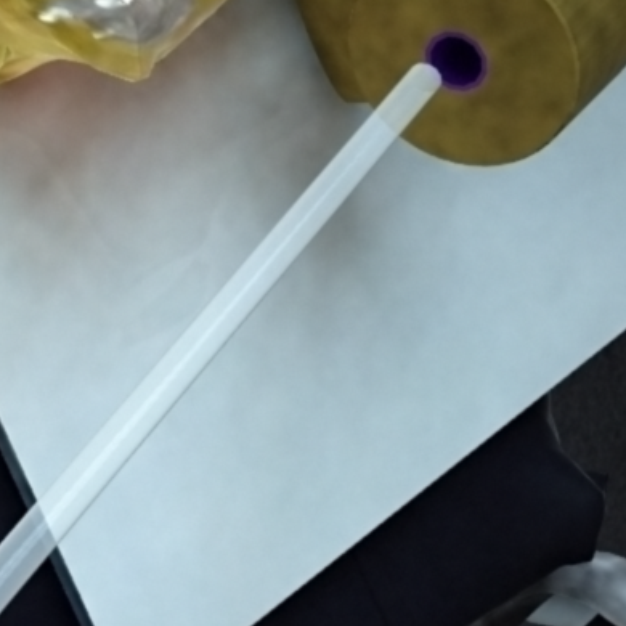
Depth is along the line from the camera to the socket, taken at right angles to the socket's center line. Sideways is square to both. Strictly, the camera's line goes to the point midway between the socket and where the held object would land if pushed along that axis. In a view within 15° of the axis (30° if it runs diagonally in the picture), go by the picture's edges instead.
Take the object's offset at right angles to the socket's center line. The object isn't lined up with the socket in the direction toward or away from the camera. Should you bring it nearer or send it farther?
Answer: Nearer
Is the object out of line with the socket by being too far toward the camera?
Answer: No
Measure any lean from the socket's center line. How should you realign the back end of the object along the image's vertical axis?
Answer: Tilt it up
